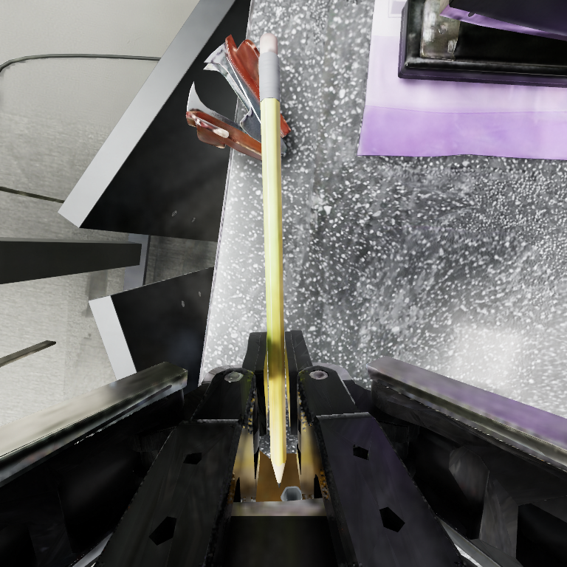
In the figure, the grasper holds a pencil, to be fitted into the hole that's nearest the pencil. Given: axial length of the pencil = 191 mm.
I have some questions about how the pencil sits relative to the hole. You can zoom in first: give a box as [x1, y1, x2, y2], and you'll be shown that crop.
[230, 430, 330, 530]
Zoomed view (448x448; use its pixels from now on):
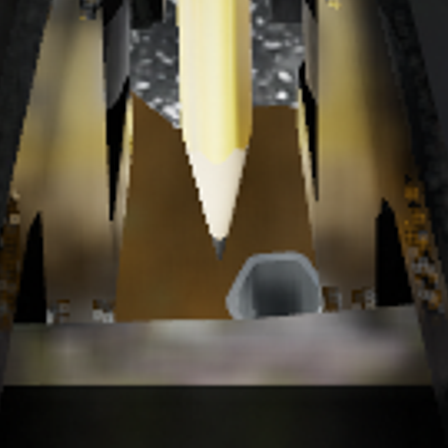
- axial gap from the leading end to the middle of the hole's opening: 1.8 mm
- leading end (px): (220, 257)
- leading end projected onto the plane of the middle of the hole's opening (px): (220, 272)
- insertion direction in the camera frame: [0.04, 0.99, 0.14]
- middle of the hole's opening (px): (278, 299)
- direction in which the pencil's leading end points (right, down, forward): [0.02, 0.99, 0.15]

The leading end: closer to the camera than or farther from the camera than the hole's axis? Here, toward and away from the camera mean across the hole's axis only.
farther

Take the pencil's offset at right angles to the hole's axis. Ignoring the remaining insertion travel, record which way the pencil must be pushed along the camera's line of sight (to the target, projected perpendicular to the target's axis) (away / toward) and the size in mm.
Toward, 3.3 mm
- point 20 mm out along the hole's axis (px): (273, 132)
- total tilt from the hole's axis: 1°
